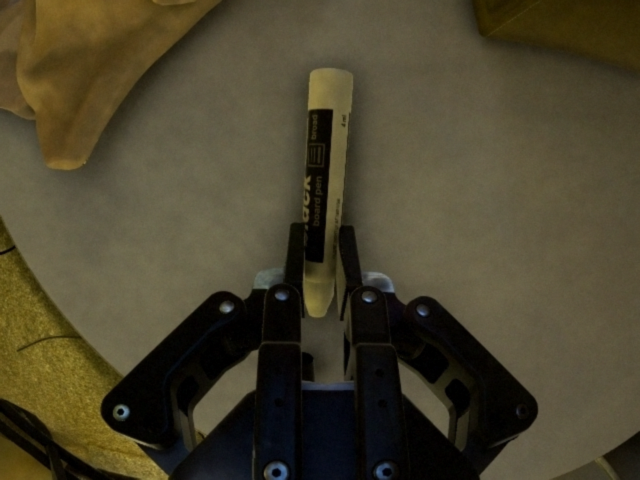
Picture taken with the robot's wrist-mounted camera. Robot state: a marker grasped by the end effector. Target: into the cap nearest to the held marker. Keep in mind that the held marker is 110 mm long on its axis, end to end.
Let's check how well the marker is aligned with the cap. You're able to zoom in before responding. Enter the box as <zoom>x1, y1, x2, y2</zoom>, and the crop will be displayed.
<zoom>210, 170, 450, 410</zoom>
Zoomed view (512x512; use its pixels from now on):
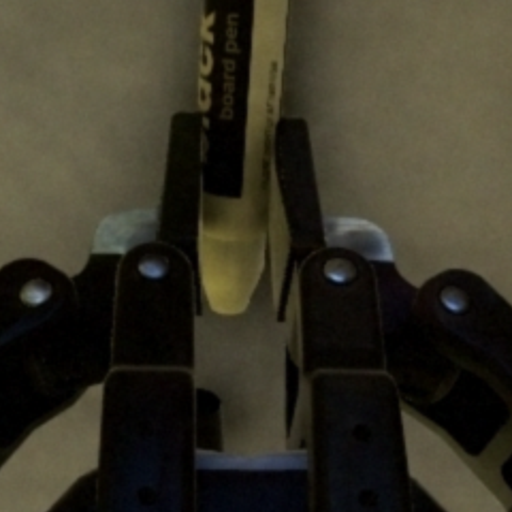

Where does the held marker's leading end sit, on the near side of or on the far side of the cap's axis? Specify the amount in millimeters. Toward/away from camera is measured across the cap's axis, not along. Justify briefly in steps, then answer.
Leading end at [227, 306], cap at [191, 404]
Gap along the axis ≈ 28.5 mm
Pushed straight in, it lands at [225, 410]
Its miss has a component of 6.1 px to the near side
Scale that way ≈ 2.24 px/mm
Offset = 6.1 / 2.24 = 2.7 mm
Answer: near side, 2.7 mm

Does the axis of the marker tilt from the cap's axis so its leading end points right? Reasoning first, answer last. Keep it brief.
Leading end at [227, 306]
50 mm back along its center line: [241, 84]
If it were straight, that would be at [233, 83]
The difference has a component of 7.8 px right
At about 4.88 px/mm, that's 7.8 / 4.88 = 1.6 mm
Its rear end leans asin(1.6 / 50) = 2° that way, so its leading end points left
Answer: no

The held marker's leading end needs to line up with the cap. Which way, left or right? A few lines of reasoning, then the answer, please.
Leading end at [227, 306], cap at [191, 404]
Gap along the axis ≈ 28.5 mm
Pushed straight in, it lands at [225, 410]
Its miss has a component of 34.1 px right
Scale that way ≈ 4.11 px/mm
Offset = 34.1 / 4.11 = 8.3 mm
Answer: left

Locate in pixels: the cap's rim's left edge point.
[161, 403]

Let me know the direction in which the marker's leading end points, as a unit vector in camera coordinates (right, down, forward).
[-0.06, 0.97, 0.24]

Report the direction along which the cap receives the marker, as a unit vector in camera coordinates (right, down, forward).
[-0.03, 0.98, 0.21]

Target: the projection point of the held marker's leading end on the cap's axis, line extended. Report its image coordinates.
[191, 300]

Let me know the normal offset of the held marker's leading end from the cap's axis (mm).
8.7 mm
